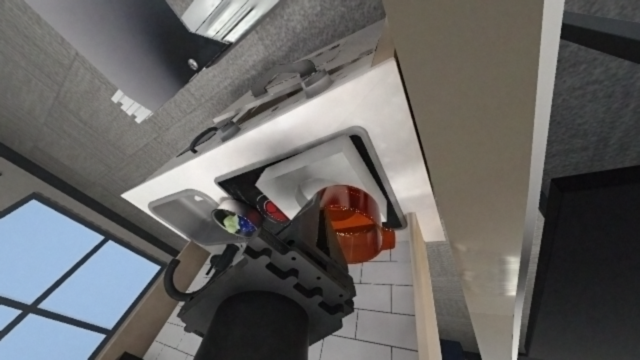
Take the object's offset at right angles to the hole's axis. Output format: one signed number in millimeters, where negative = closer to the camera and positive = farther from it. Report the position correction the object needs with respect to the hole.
16
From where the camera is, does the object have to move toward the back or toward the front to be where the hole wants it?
back
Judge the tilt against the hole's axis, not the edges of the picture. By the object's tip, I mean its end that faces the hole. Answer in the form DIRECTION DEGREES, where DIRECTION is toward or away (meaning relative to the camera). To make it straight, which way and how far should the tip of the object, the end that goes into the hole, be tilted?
toward 8
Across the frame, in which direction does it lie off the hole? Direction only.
right
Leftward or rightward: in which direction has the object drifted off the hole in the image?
Rightward
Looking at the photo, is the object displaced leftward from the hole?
No
